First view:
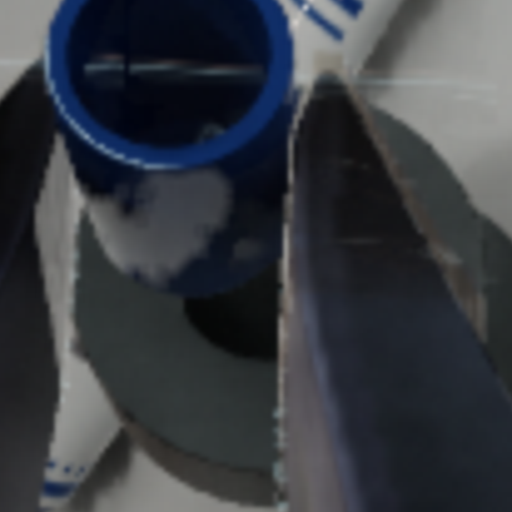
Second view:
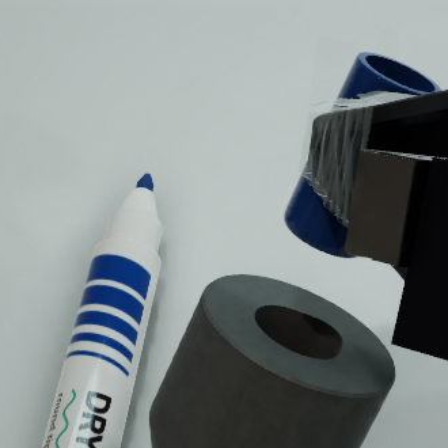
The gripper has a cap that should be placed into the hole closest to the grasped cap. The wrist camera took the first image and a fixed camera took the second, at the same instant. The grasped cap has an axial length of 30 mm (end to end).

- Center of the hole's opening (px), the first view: [278, 271]
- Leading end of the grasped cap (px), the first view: [203, 207]
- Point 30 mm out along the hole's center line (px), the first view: [278, 162]
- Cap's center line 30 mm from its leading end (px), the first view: [182, 55]
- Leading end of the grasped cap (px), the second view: [326, 235]
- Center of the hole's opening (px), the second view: [301, 331]
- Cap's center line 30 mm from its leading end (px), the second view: [402, 76]
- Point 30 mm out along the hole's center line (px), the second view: [373, 183]
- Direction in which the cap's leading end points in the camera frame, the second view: [-0.40, 0.84, 0.36]
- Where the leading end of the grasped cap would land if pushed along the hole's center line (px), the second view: [279, 333]
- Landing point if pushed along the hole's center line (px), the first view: [212, 273]

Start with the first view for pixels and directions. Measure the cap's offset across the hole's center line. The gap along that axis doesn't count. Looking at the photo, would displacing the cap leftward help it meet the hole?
No

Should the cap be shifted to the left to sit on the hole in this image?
No

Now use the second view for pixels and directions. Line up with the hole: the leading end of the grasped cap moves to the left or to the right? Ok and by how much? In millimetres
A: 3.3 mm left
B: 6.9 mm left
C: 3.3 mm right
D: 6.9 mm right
C
